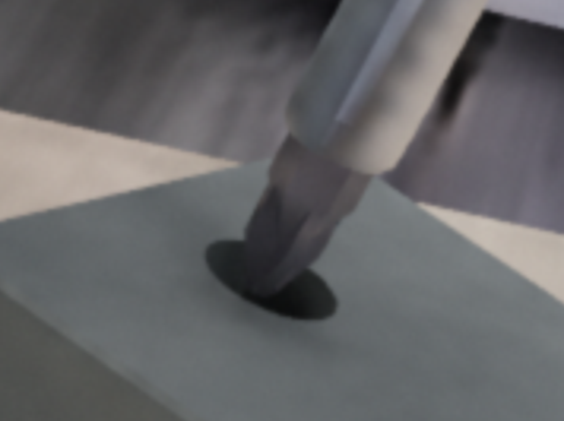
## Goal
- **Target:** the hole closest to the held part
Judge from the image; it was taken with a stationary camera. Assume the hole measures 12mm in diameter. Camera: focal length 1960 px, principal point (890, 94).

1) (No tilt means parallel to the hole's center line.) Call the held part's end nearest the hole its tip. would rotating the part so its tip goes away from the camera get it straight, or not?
yes
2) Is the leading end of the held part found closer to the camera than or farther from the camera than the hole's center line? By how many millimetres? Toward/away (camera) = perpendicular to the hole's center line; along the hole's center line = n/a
Closer, 6.0 mm
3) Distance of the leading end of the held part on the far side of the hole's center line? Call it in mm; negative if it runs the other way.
-6.0
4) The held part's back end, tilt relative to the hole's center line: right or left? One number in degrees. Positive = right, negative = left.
0.2
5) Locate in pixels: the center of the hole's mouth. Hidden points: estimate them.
(272, 279)
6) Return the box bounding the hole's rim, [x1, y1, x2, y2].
[204, 239, 337, 320]
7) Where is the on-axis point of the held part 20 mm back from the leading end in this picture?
(371, 80)
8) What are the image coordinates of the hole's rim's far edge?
(285, 254)
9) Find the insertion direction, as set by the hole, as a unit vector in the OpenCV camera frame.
[-0.51, 0.84, 0.19]
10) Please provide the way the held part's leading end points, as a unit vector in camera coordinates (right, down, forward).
[-0.50, 0.86, 0.10]
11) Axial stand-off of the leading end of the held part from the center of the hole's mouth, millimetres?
1.3 mm
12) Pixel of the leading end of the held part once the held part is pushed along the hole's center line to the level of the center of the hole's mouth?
(249, 302)
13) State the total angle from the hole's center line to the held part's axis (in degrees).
5.3 degrees
